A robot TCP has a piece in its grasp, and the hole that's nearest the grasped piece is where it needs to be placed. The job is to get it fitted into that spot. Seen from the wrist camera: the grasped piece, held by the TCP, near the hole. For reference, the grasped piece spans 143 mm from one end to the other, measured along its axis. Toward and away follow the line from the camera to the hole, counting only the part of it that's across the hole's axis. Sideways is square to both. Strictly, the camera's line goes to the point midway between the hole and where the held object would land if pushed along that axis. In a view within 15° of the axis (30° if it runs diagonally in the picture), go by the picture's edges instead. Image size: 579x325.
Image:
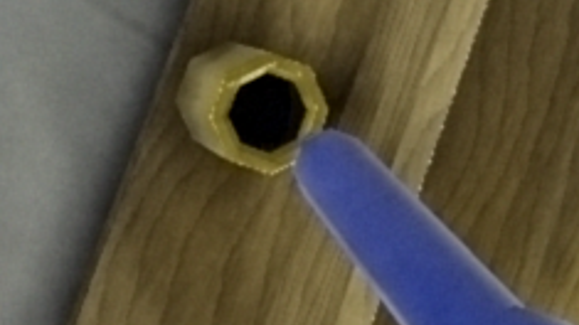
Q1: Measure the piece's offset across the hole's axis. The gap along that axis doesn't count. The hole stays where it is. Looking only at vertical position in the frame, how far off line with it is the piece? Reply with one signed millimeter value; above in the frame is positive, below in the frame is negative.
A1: -1.4 mm
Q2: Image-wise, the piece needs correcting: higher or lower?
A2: Higher
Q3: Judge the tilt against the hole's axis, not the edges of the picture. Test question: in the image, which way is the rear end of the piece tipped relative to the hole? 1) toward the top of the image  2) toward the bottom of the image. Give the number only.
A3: 2
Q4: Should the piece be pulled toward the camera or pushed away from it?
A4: pulled
